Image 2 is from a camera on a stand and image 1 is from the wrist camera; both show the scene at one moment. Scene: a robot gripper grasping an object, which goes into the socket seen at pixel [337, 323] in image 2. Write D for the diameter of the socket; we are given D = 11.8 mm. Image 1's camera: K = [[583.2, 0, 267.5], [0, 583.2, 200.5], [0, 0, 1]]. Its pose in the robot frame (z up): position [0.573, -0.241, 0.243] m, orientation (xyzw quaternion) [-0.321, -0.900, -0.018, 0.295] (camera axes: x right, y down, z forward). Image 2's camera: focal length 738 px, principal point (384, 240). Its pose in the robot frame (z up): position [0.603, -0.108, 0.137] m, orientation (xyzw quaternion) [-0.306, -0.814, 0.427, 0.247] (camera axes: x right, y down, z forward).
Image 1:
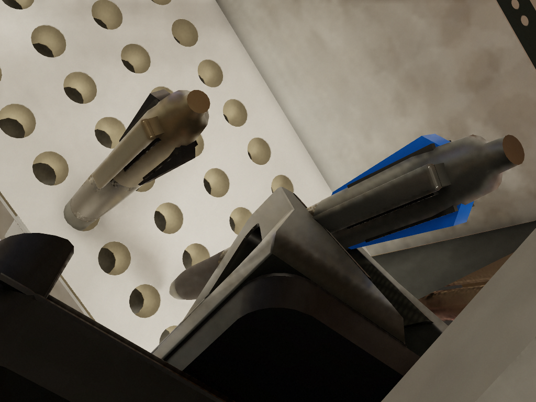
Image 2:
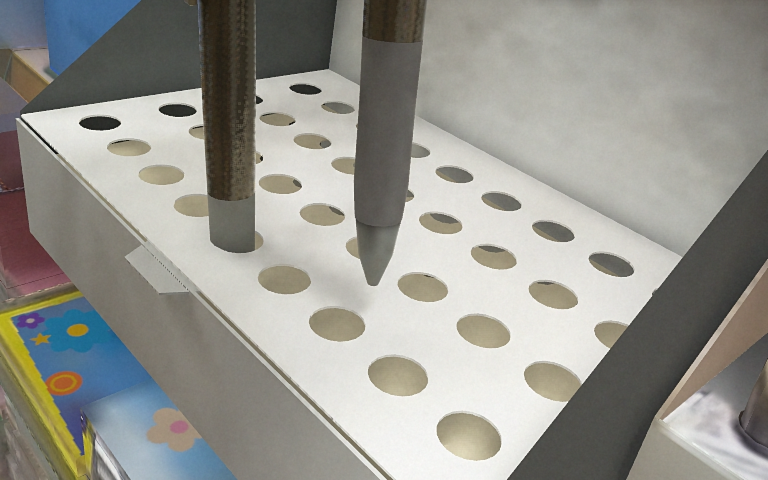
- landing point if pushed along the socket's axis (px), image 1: (162, 293)
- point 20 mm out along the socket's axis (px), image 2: (348, 242)
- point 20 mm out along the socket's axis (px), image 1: (167, 300)
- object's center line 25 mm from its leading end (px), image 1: (200, 280)

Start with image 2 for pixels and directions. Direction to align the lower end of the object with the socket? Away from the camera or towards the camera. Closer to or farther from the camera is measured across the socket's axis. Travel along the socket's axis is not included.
towards
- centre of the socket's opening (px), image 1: (145, 301)

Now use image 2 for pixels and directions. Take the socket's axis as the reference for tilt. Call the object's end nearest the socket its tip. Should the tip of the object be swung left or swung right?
It should be swung left.

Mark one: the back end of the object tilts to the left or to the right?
left

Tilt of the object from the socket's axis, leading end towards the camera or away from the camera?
towards

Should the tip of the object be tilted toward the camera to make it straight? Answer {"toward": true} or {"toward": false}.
{"toward": false}
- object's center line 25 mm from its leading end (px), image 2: (382, 169)
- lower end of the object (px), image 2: (372, 283)
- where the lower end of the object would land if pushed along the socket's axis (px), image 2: (367, 317)

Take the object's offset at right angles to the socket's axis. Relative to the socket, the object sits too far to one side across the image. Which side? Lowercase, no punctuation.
right

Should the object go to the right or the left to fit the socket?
It should go to the left.
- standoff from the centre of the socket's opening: 9 mm
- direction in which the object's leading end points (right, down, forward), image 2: [-0.08, 0.91, 0.41]
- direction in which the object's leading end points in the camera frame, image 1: [-0.49, 0.28, 0.83]
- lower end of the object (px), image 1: (172, 292)
